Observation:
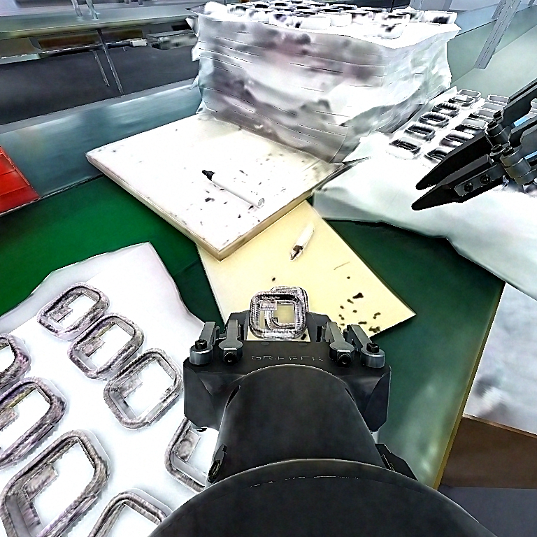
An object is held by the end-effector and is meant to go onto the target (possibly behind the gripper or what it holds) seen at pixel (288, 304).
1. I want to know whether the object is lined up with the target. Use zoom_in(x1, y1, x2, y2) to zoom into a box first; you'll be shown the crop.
zoom_in(190, 240, 350, 400)
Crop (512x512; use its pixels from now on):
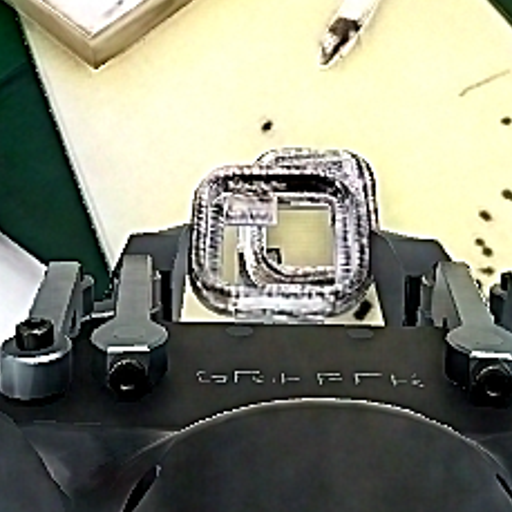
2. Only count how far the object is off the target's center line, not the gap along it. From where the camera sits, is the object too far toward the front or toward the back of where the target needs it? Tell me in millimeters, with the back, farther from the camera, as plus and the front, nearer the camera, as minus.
-24.8 mm
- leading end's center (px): (278, 247)
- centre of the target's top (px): (314, 208)
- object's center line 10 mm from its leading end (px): (280, 229)
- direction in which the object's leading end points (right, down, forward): [-0.02, 0.63, 0.78]
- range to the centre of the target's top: 26.0 cm
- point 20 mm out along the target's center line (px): (318, 172)
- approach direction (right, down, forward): [-0.01, 0.65, 0.76]
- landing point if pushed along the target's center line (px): (276, 274)
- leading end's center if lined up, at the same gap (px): (317, 178)
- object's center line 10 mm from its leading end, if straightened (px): (279, 229)
